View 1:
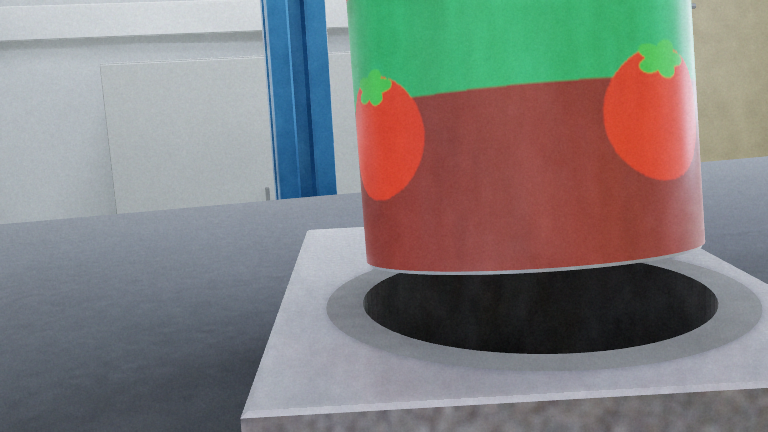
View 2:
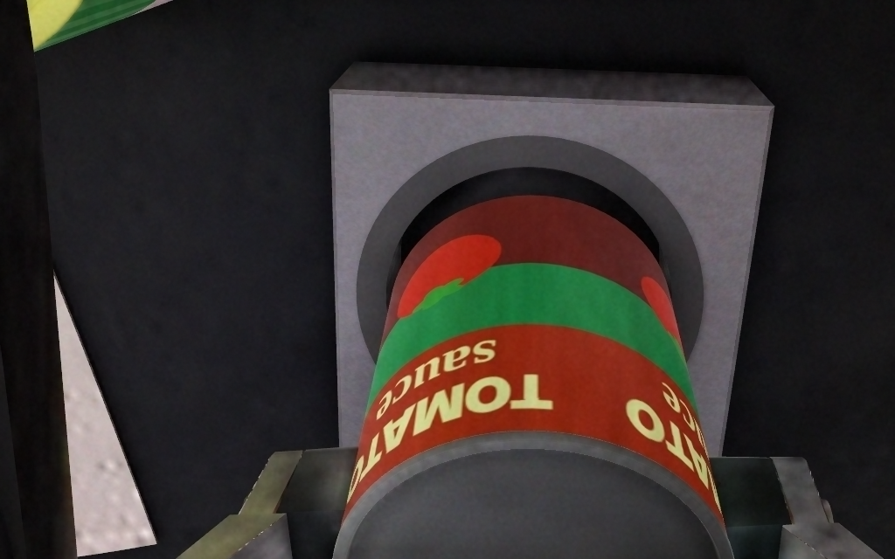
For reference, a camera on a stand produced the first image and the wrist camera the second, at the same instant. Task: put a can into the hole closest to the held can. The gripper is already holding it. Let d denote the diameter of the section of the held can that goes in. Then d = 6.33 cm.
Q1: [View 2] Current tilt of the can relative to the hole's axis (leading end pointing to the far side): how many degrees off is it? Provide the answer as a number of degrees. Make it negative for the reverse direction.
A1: -8

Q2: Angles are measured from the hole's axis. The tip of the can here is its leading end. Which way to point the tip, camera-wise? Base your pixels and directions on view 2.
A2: Away from the camera.

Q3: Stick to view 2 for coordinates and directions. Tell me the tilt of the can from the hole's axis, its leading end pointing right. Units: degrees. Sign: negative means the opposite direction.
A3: -1
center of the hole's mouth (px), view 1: [533, 293]
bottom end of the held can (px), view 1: [529, 251]
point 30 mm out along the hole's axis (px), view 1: [530, 140]
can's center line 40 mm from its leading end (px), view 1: [515, 44]
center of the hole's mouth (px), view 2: [527, 304]
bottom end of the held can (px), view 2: [529, 319]
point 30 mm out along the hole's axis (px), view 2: [524, 364]
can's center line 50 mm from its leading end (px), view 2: [530, 468]
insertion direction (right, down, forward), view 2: [0.09, -0.39, 0.92]
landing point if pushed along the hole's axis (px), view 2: [529, 304]
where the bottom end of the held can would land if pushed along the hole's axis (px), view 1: [530, 293]

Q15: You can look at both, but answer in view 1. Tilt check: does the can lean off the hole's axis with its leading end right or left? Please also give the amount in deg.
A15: right, 3°
